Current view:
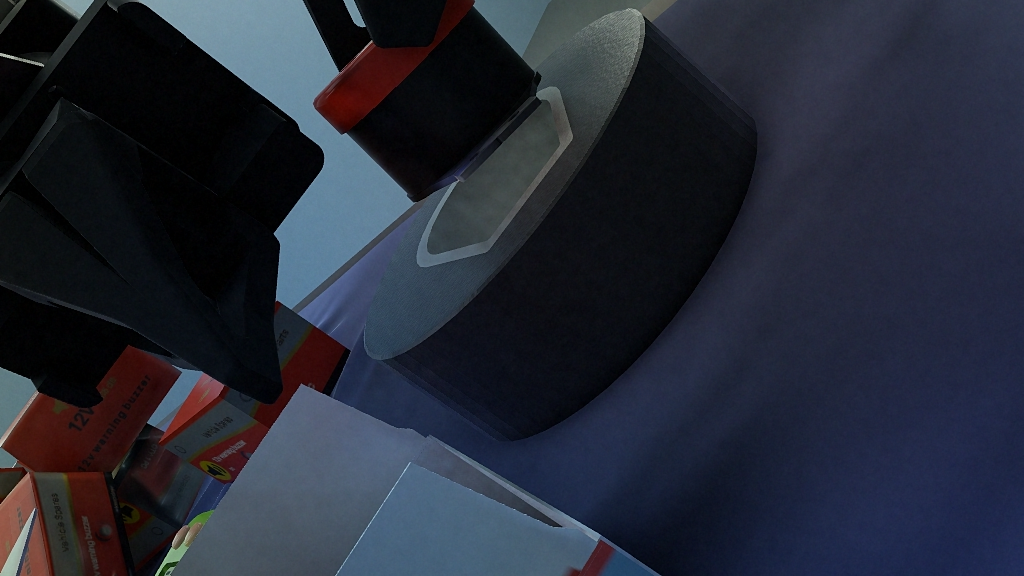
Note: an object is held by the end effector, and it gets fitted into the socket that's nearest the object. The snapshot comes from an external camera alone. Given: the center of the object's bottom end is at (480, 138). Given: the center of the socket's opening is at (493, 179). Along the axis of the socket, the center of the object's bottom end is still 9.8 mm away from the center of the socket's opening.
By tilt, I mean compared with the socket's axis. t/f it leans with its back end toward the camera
false
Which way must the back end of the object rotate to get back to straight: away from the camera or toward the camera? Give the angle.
Toward the camera, 3°
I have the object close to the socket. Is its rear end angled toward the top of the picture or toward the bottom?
Top
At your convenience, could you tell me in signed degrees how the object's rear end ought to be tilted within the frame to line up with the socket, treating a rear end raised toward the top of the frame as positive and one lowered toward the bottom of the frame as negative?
-7°
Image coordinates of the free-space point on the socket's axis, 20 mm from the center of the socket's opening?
(436, 134)
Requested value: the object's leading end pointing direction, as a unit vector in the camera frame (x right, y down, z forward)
[0.69, 0.68, 0.26]
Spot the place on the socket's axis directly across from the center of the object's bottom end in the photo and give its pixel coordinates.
(465, 157)
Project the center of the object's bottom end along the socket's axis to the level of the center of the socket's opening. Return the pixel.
(507, 160)
